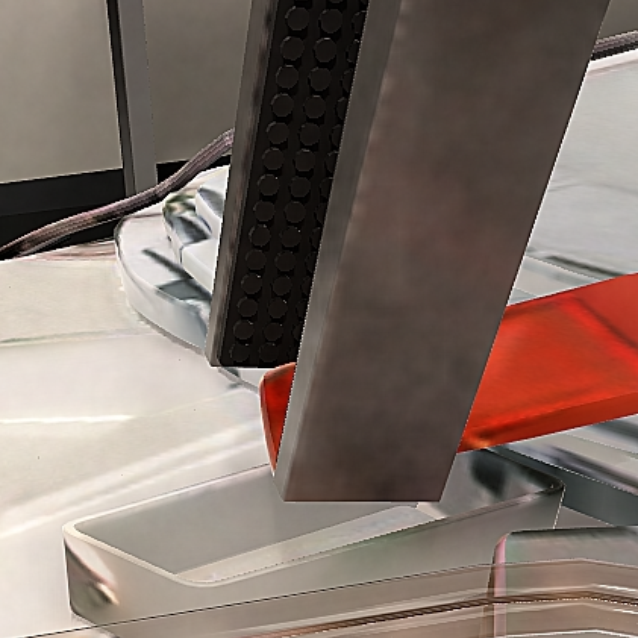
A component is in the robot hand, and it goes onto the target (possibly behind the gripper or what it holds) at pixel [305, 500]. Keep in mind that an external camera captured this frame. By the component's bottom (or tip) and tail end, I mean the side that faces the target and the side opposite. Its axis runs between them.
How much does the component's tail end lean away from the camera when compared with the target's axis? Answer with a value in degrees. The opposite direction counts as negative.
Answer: -4

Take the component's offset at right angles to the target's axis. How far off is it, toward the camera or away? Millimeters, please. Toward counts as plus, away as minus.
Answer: -14.3 mm

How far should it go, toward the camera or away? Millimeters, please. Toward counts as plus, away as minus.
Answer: +14.3 mm

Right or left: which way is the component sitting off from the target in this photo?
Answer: right

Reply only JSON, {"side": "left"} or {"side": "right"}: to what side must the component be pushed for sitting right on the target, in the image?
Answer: {"side": "left"}
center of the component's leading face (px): (476, 390)
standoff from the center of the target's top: 12.1 mm
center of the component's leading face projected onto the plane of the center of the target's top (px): (471, 458)
